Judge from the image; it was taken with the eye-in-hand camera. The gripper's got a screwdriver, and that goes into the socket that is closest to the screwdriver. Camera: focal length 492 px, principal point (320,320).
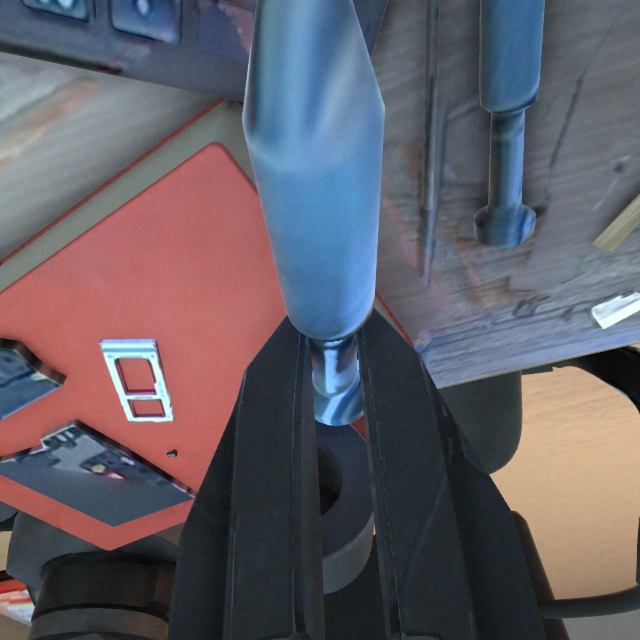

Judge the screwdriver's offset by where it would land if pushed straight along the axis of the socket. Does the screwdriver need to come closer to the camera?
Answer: Yes.
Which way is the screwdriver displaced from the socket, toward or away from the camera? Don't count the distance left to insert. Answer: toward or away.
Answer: away
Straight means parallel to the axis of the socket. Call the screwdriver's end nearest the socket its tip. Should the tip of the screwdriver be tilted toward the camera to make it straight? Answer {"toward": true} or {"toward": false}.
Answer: {"toward": true}
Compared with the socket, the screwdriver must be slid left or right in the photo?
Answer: Left
